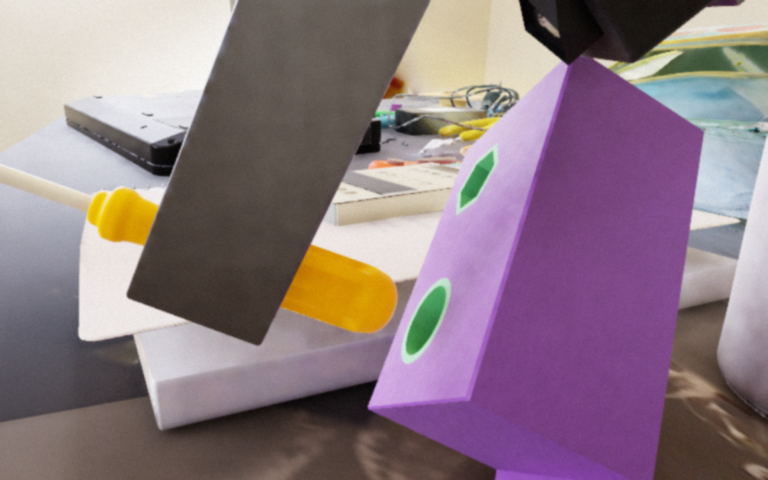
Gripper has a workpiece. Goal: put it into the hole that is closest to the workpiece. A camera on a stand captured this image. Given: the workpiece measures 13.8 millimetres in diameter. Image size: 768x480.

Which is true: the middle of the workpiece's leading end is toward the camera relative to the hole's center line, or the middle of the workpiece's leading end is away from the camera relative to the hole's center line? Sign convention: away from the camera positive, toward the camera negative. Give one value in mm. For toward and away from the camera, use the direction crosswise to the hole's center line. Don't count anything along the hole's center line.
-12

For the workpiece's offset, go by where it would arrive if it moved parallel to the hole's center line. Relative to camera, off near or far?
Near

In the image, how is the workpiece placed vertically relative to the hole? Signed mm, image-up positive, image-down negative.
-1 mm

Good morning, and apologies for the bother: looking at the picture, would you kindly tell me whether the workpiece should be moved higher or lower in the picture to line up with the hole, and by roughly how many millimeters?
Higher, by 1 mm

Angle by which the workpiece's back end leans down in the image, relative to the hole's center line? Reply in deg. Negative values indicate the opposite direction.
7.8

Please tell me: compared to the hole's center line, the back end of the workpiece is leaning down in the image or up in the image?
down

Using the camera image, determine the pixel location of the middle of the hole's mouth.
[425, 319]

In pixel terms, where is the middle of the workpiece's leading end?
[390, 308]

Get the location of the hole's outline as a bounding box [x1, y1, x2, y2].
[405, 285, 445, 355]

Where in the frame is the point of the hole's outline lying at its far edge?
[415, 314]

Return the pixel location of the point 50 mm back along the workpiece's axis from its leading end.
[144, 223]

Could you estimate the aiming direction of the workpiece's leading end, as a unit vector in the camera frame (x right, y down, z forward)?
[0.91, 0.34, 0.22]

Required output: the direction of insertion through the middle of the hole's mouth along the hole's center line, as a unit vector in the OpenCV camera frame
[0.87, 0.46, 0.18]

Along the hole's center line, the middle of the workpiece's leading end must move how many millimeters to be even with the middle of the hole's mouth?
12 mm

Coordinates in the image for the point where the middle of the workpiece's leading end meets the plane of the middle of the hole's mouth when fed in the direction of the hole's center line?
[438, 332]

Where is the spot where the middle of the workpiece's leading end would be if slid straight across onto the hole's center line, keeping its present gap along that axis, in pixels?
[381, 297]
